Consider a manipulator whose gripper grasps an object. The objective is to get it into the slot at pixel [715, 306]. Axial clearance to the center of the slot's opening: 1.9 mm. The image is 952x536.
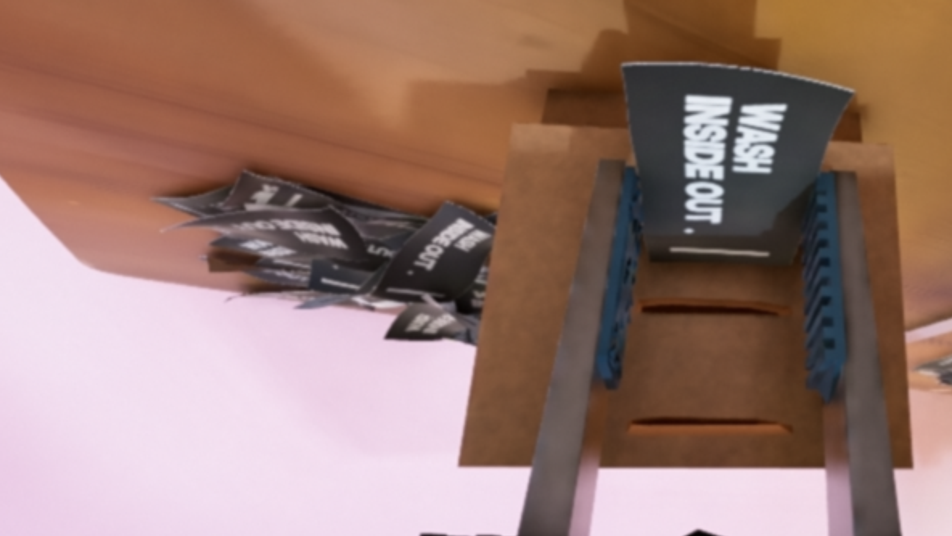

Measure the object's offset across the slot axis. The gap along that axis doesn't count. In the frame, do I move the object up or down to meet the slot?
down
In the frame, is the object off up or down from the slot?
up
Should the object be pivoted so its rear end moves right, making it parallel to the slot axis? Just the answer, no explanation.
Yes
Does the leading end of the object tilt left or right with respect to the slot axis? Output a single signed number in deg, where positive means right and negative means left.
+2
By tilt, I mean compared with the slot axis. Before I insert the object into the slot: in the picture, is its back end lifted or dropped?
Lifted
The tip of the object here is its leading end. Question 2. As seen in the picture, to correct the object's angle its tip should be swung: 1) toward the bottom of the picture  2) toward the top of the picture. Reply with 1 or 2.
2
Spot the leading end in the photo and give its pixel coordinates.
(720, 263)
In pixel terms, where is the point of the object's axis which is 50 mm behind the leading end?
(727, 177)
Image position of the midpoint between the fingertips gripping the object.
(726, 193)
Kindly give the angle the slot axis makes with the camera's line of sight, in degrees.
6°
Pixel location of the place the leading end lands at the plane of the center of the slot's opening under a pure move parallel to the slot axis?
(719, 264)
